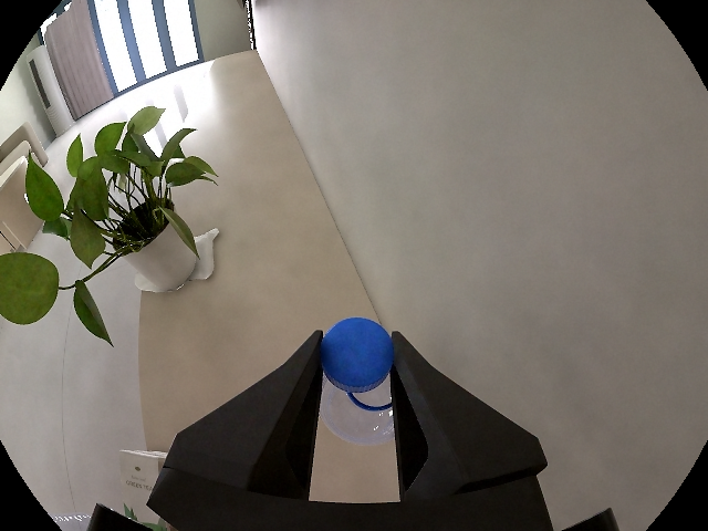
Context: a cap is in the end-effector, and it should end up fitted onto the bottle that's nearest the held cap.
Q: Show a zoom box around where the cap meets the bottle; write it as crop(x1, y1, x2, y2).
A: crop(250, 220, 440, 410)
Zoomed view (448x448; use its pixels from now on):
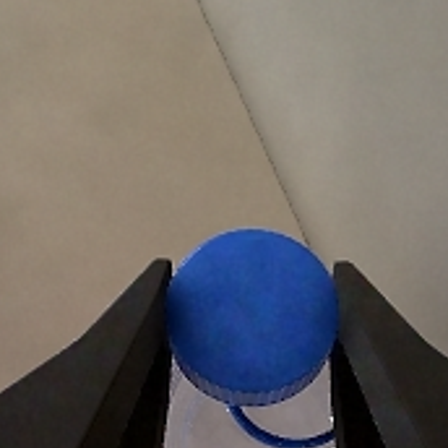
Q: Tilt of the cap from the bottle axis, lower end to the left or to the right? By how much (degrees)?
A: right, 1°
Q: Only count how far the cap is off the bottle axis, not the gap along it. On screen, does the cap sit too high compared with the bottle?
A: Yes
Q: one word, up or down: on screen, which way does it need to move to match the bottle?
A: down
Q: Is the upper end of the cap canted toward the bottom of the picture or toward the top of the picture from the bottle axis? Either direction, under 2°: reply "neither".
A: neither
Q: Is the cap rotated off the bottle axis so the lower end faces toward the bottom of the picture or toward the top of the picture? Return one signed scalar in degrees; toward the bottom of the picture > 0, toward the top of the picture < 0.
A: 0
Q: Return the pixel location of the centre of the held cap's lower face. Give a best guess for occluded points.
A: (250, 326)
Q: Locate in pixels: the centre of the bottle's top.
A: (302, 365)
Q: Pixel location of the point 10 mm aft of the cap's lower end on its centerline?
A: (252, 310)
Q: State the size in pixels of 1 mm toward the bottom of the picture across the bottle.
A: 5.1
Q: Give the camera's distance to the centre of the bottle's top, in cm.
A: 12.2 cm
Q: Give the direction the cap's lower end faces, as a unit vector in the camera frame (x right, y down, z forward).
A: [-0.01, 0.58, 0.82]
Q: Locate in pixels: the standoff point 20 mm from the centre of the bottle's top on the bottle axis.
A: (316, 339)
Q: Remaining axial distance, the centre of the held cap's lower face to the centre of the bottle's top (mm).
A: Unclear from nearly end-on: roughly 0 to 13 mm. A side view would help.
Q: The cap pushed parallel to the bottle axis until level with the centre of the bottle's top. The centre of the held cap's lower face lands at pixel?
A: (249, 335)
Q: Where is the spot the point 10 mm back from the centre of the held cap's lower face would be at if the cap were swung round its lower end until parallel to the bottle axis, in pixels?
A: (252, 310)
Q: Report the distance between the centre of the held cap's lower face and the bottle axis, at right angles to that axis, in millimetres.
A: 11 mm
